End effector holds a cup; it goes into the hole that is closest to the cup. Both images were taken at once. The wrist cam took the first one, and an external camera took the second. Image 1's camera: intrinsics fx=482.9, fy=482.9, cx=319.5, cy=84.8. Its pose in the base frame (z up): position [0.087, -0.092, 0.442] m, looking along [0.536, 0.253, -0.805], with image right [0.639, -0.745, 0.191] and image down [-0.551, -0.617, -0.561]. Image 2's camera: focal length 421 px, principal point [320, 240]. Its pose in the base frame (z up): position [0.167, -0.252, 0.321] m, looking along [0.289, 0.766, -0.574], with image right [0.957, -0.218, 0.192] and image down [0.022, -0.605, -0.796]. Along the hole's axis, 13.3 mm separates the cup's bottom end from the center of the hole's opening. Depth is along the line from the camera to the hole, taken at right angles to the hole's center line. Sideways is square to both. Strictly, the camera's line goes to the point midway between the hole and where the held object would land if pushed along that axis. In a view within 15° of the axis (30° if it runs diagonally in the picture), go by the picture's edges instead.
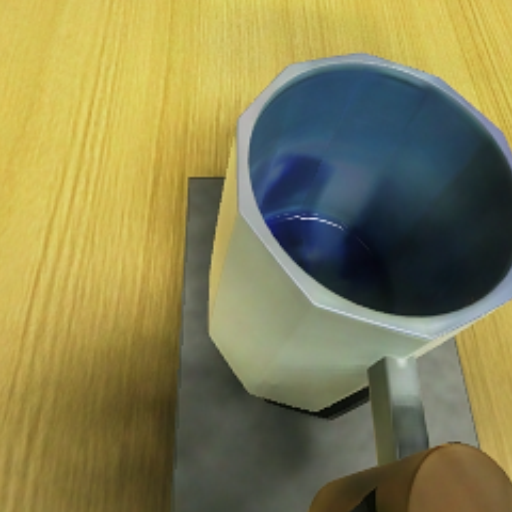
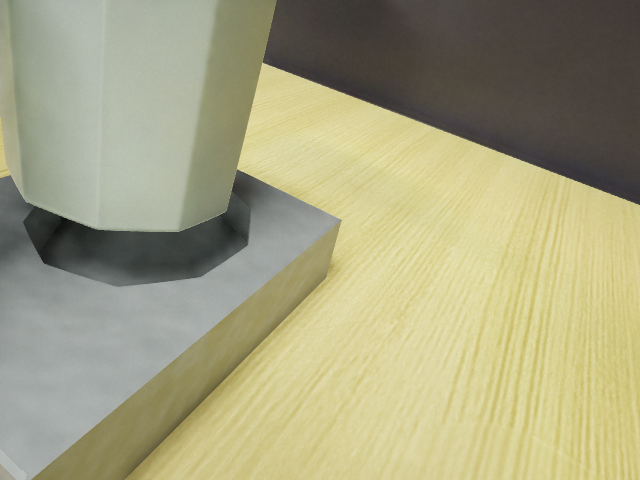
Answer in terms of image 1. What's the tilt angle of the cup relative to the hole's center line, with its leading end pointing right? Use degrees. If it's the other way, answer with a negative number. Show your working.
Leading end at [304, 295]
50 mm back along its center line: [336, 247]
If it were straight, that would be at [329, 264]
The difference has a component of 7.5 px right
At about 2.89 px/mm, that's 7.5 / 2.89 = 2.6 mm
Its tail end leans asin(2.6 / 50) = 3° that way, so its leading end points left
So: -3
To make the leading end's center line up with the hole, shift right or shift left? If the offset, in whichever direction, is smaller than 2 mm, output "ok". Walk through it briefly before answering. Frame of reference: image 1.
Leading end at [304, 295], hole at [321, 302]
Gap along the axis ≈ 13.3 mm
Pushed straight in, it lands at [299, 302]
Its miss has a component of 21.8 px left
Scale that way ≈ 2.23 px/mm
Offset = 21.8 / 2.23 = 9.8 mm
So: Right
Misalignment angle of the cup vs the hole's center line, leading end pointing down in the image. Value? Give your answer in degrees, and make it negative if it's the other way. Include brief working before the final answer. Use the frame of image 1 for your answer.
Leading end at [304, 295]
50 mm back along its center line: [336, 247]
If it were straight, that would be at [329, 264]
The difference has a component of 17.7 px up in the image
At about 3.02 px/mm, that's 17.7 / 3.02 = 5.9 mm
Its tail end leans asin(5.9 / 50) = 7° that way, so its leading end points down in the image
So: 7
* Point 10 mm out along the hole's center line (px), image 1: [325, 297]
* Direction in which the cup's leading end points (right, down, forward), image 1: [-0.24, 0.65, 0.72]
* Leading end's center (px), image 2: [131, 176]
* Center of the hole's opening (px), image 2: [148, 214]
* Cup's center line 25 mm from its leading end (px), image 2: [136, 117]
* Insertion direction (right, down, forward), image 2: [-0.19, 0.80, 0.57]
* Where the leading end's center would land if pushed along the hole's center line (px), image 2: [133, 204]
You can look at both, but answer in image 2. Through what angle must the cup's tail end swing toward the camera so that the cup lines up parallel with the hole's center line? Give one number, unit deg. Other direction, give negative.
1
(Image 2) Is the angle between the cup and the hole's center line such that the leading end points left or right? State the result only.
Left
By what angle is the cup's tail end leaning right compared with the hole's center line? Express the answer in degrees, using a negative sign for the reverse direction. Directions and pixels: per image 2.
7
